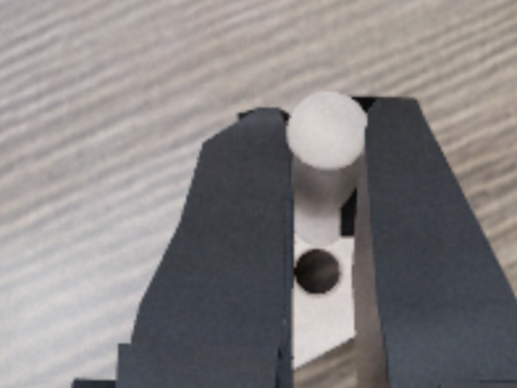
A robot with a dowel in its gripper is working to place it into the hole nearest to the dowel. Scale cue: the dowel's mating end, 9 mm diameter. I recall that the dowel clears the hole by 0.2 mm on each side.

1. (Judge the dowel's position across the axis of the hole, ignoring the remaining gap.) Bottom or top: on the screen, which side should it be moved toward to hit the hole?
bottom

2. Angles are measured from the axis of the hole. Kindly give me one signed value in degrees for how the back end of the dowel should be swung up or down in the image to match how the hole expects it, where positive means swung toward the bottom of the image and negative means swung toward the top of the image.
+9°

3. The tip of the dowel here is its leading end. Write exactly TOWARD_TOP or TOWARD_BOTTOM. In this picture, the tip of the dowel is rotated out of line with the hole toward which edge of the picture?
TOWARD_BOTTOM
